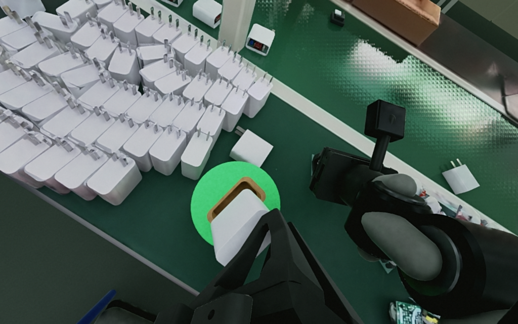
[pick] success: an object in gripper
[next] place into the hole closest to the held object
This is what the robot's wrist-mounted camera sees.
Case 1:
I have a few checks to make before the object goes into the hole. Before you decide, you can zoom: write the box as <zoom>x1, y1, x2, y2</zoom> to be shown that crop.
<zoom>190, 170, 290, 270</zoom>
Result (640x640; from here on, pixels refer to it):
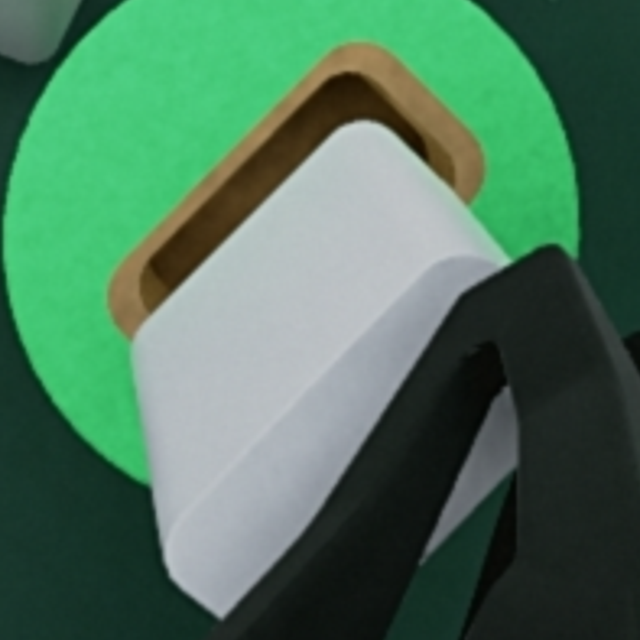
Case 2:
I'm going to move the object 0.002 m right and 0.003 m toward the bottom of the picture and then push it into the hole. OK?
Not yet. That move goes the wrong way. Swing the object's back end 7.0° left and 12.3° toward the top of the picture, pivoting on its leading end. Move the object 0.002 m right and 0.003 m toward the top of the picture. Then push it straight in.
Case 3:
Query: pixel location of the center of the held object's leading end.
(301, 284)
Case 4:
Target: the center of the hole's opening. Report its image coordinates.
(300, 230)
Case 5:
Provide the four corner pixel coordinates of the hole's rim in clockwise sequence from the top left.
(349, 54), (473, 176), (250, 410), (120, 287)
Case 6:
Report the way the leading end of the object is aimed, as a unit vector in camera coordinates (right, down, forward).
[-0.27, -0.18, 0.94]
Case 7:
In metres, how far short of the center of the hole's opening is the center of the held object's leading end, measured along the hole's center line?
Hard to tell from nearly end-on: roughly 0.019 to 0.045 m. A side view would settle it.
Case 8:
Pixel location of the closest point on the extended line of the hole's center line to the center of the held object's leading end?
(313, 263)
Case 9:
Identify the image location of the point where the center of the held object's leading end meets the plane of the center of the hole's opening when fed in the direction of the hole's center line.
(289, 249)
